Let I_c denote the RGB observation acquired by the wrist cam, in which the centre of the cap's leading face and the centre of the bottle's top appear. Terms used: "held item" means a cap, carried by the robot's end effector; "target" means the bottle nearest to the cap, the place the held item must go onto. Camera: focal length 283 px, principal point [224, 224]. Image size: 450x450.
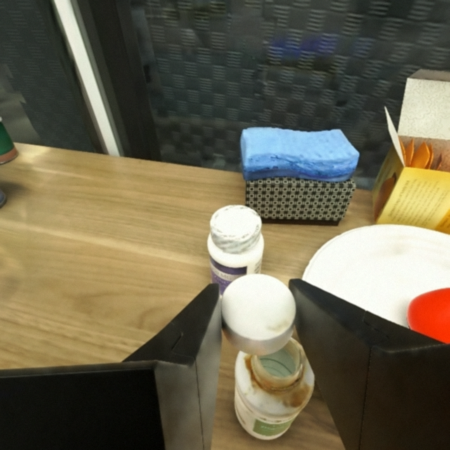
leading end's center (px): [256, 319]
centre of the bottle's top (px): [279, 355]
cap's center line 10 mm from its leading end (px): [257, 304]
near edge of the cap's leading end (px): [247, 354]
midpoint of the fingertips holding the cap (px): [249, 294]
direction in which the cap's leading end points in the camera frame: [0.05, 0.75, 0.67]
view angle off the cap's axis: 30°
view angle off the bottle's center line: 22°
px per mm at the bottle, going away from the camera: 2.1
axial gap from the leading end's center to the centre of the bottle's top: 41 mm
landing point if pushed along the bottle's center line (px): [251, 358]
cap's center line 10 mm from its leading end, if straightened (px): [258, 306]
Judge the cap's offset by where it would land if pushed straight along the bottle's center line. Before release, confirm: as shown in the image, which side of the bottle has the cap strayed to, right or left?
Left
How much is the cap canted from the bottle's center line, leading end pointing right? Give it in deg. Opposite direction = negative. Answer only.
3
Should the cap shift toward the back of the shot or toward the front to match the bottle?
Toward the back
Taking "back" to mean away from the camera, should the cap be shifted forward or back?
back
